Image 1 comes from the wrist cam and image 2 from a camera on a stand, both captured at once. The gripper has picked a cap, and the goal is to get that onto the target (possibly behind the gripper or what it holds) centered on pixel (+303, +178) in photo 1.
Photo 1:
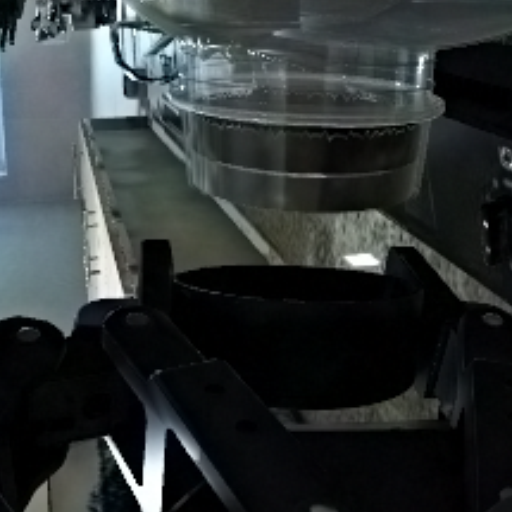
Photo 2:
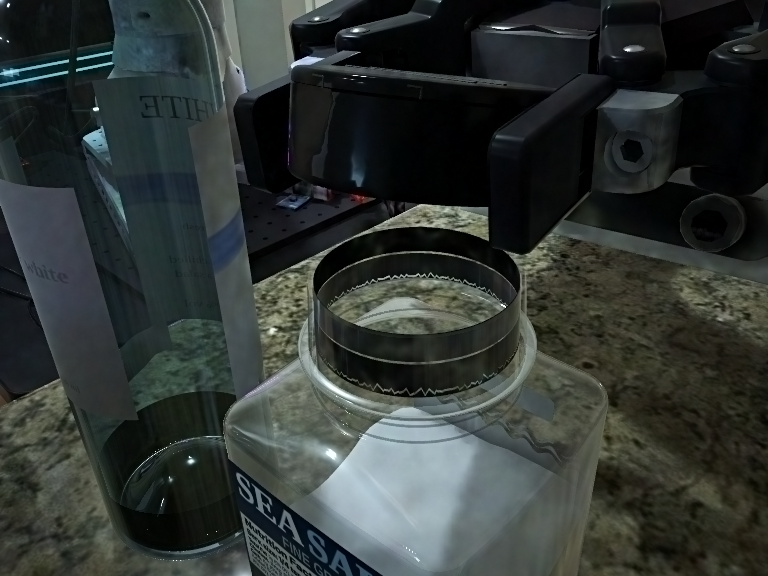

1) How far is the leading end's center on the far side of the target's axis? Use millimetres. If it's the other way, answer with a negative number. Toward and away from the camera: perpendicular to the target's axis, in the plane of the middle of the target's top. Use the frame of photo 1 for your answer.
-2.5
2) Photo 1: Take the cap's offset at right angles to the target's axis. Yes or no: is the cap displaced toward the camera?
Yes
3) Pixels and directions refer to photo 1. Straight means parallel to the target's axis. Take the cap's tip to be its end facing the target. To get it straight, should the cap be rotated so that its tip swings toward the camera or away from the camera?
Toward the camera
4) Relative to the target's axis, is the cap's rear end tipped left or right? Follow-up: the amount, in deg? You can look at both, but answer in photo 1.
right, 1 degree
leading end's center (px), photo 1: (296, 280)
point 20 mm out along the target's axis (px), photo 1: (298, 267)
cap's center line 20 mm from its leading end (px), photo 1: (291, 370)
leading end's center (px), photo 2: (418, 178)
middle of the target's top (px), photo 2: (416, 274)
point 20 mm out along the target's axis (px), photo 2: (415, 191)
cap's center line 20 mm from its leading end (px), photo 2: (428, 79)
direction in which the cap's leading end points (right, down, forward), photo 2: [-0.09, 0.94, 0.32]
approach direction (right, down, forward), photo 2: [0.03, 0.85, 0.53]
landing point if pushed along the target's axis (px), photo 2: (418, 268)
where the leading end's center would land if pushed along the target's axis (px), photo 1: (301, 181)
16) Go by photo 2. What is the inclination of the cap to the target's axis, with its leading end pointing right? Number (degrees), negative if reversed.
-6
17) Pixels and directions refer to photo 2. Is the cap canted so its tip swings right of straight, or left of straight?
Left
